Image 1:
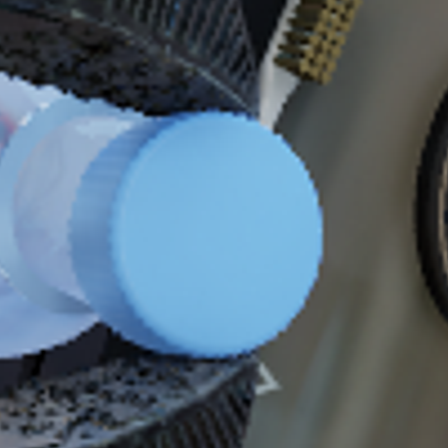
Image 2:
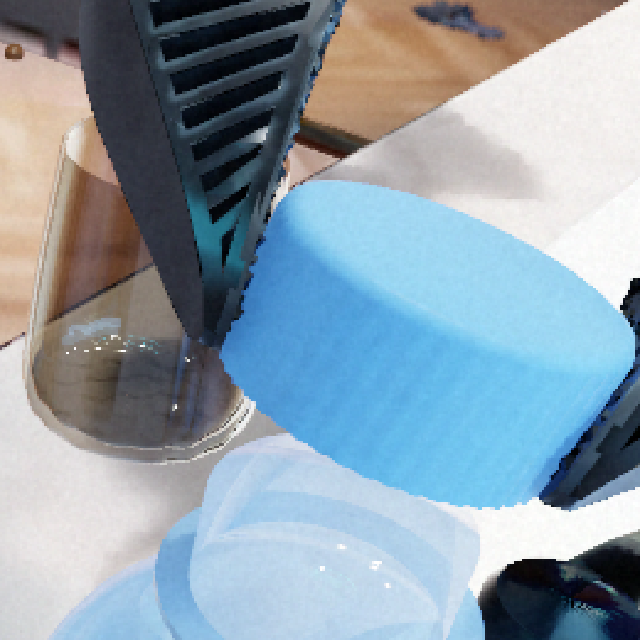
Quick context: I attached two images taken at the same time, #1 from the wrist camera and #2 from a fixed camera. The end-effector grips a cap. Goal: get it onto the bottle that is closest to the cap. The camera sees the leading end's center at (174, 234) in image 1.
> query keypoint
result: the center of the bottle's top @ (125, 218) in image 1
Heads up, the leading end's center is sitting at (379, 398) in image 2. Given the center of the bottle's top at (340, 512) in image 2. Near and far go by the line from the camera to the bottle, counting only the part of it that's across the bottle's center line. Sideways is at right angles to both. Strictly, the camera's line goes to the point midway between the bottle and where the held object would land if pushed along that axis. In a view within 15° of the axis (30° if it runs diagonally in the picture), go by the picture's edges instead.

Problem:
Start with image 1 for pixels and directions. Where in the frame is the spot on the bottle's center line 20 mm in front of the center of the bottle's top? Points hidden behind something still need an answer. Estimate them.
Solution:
(206, 247)
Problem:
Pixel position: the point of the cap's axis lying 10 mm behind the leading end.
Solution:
(208, 234)
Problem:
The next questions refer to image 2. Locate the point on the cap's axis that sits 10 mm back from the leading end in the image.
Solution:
(436, 300)
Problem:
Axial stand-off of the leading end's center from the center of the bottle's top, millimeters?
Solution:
12.9 mm
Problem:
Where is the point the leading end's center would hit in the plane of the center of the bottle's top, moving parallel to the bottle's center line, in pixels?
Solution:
(344, 511)
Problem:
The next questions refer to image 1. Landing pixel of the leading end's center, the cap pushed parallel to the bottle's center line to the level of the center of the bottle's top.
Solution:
(123, 216)
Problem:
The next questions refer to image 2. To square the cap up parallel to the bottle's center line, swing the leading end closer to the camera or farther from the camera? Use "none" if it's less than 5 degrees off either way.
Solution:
farther
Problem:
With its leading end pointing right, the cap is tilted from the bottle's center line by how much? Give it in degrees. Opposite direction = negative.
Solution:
-11
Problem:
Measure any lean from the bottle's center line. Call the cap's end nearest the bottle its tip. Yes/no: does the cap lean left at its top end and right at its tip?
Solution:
no
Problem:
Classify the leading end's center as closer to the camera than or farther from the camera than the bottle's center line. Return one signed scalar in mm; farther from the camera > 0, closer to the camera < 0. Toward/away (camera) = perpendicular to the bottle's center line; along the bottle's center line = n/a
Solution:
0.4
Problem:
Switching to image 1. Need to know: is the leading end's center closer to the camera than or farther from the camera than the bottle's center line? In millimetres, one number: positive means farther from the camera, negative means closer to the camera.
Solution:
-0.4
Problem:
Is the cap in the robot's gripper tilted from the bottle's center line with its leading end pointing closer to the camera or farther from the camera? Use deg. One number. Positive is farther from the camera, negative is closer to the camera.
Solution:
11
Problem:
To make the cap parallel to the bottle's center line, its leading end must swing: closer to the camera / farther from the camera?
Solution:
closer
